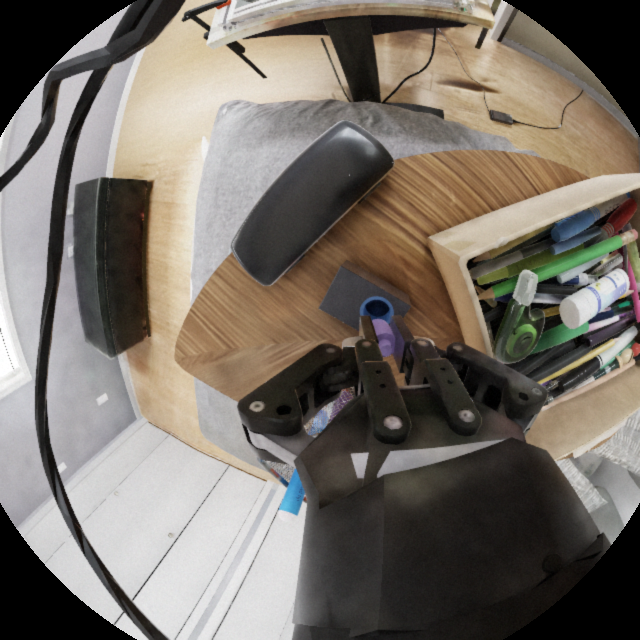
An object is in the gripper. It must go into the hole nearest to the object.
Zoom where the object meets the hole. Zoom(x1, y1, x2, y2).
zoom(310, 260, 410, 360)
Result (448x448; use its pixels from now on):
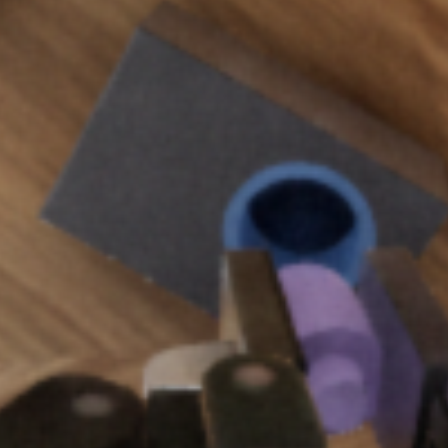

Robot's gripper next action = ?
Swing the object's back end 11° left and 2° away from the camera, pivoting on its leading end. Shift the object 0.002 m left and 0.002 m towards the camera. Then push it straight in.

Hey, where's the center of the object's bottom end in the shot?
(302,310)

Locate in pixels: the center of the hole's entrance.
(298,236)

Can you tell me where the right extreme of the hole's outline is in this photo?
(359,244)

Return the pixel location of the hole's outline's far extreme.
(291,293)

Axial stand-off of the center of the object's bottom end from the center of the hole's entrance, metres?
0.027 m

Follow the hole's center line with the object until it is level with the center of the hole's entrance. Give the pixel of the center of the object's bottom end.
(309,250)

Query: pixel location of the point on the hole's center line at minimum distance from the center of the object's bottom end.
(290,295)

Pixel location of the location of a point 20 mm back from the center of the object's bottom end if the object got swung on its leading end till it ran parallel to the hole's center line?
(295,367)
